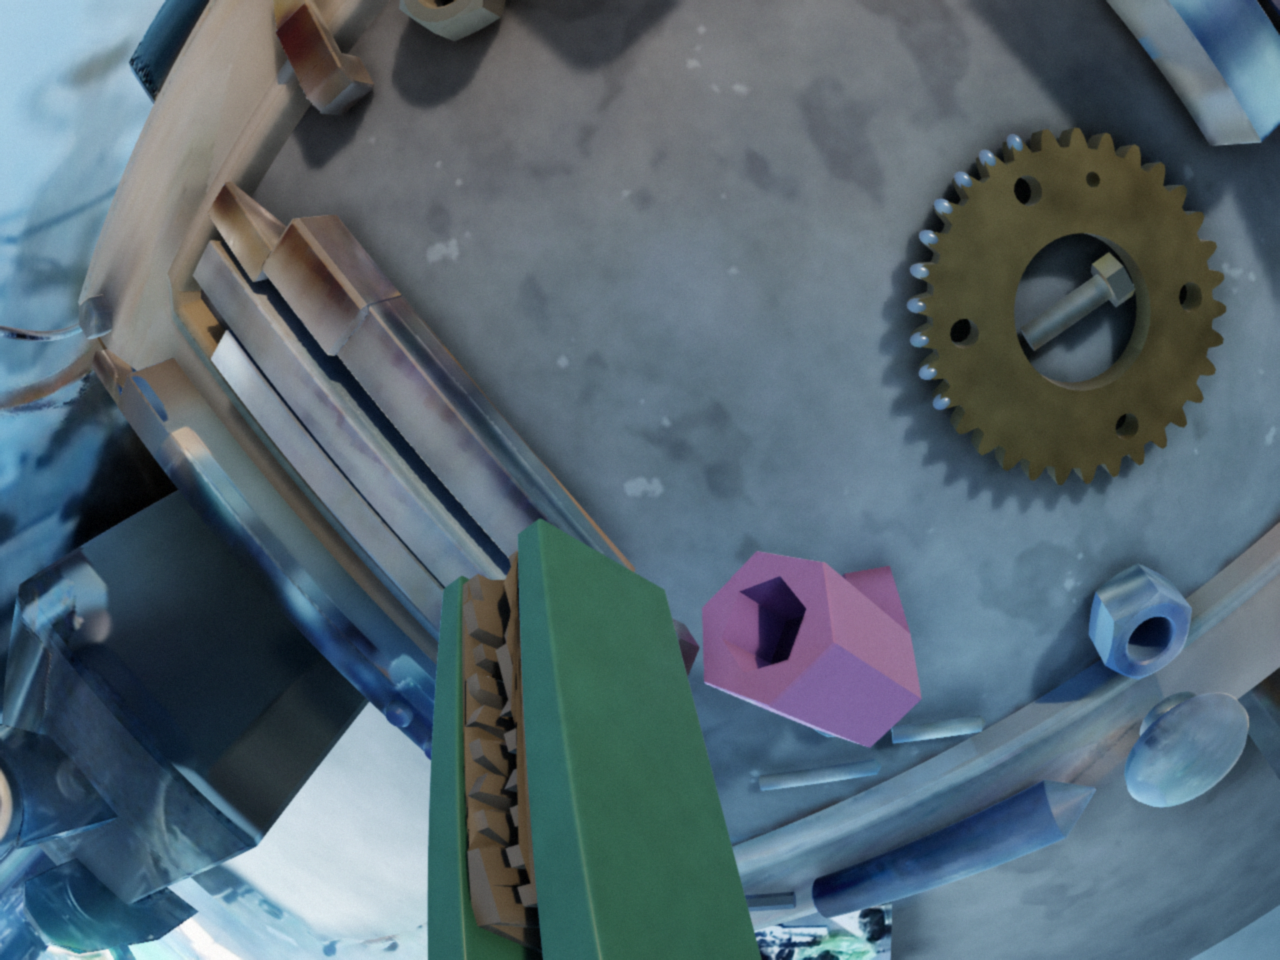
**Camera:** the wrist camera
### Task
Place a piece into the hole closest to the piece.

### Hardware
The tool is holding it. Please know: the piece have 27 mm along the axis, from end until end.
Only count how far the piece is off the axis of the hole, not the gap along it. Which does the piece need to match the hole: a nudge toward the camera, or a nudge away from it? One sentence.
It needs a nudge toward the camera.
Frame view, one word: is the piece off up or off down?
down
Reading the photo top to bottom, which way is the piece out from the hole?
Toward the bottom
